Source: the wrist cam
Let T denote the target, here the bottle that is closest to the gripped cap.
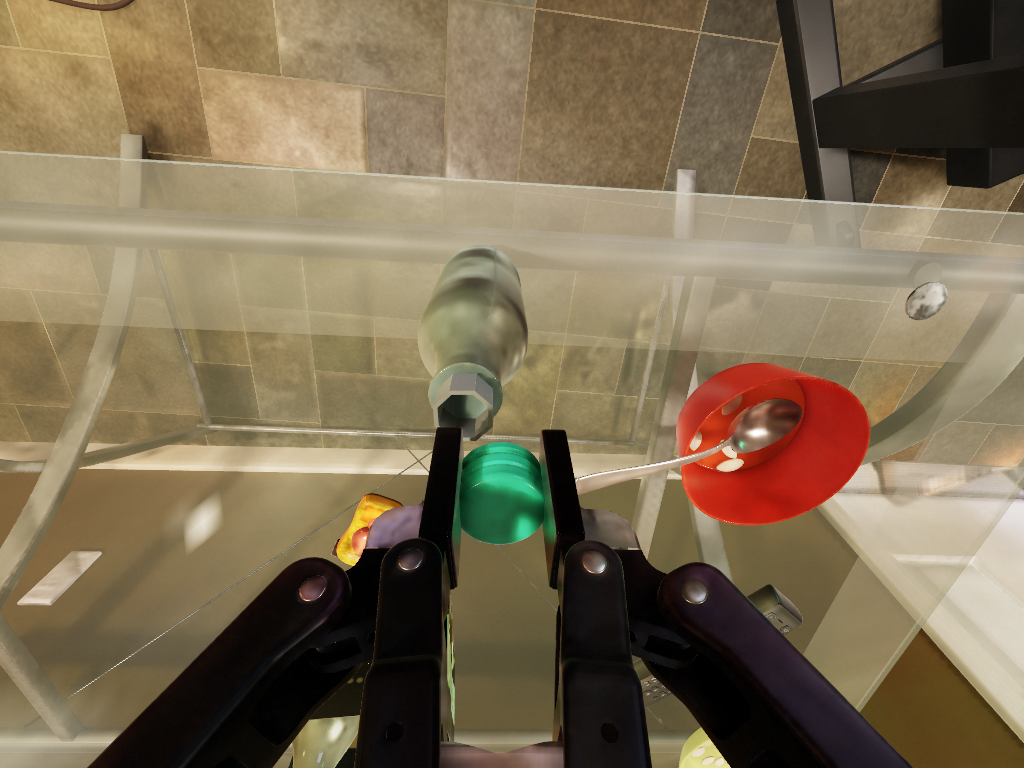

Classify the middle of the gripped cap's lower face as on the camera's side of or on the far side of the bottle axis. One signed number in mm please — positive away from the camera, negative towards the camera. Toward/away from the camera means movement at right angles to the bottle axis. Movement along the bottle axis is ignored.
9.6
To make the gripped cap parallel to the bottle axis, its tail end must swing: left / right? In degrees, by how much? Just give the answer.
Left, 1°
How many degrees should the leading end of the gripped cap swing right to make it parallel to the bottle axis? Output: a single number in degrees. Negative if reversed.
1
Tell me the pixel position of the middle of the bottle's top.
[463, 416]
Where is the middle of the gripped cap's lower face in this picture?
[499, 476]
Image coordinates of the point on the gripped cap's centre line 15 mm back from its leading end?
[501, 512]
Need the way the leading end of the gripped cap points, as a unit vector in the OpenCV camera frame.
[-0.05, -0.47, 0.88]
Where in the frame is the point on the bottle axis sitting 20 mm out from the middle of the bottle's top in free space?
[458, 454]
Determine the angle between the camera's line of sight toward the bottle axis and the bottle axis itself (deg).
32°
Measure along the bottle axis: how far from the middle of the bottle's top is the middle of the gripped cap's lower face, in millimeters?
16.8 mm
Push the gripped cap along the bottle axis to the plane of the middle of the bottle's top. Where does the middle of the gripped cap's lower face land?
[499, 443]
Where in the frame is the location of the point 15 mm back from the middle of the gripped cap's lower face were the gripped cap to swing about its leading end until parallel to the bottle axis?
[499, 511]
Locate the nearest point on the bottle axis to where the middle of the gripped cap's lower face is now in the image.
[458, 447]
